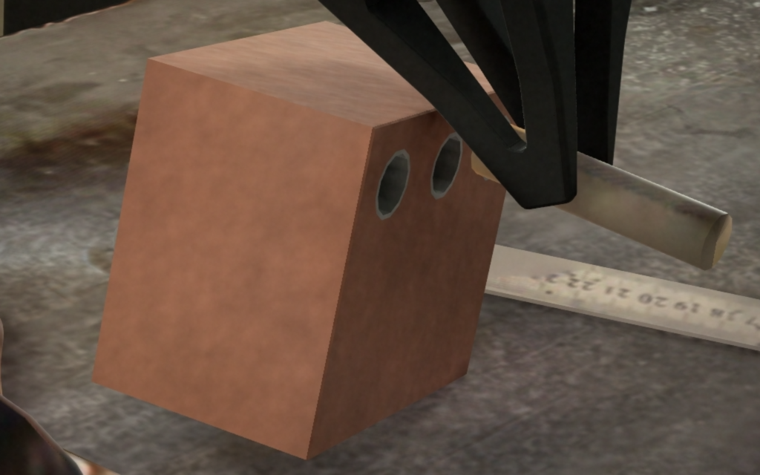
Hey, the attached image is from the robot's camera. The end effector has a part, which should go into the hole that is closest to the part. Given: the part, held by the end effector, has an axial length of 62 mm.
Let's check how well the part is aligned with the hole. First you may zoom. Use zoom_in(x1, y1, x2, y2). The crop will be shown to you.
zoom_in(390, 0, 740, 350)
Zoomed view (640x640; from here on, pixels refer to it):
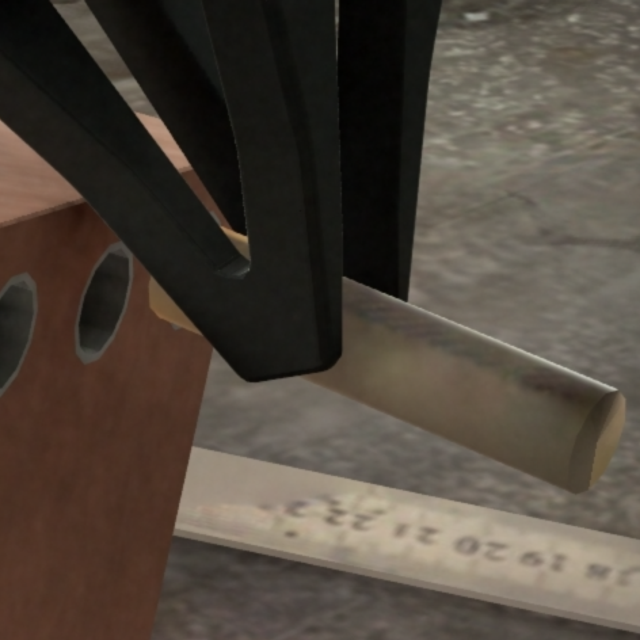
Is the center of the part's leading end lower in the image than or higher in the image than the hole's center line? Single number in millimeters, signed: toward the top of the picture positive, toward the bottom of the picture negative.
7.1
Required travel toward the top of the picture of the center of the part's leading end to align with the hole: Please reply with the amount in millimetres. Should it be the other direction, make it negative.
-7.1
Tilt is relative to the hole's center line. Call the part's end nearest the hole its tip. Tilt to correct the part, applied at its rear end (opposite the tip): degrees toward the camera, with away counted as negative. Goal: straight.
-7°
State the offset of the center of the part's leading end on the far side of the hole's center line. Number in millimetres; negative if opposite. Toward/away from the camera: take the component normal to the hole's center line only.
-3.7
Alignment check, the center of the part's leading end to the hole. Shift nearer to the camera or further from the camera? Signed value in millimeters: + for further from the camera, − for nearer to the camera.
3.7
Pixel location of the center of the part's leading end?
(179, 266)
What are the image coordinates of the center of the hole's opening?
(104, 301)
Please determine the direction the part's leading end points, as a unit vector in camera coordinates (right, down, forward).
[-0.81, -0.36, 0.47]
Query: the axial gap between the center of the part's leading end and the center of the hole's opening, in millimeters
9.8 mm
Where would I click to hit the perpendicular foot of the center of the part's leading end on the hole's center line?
(172, 322)
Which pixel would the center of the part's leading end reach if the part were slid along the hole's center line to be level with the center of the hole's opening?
(110, 246)
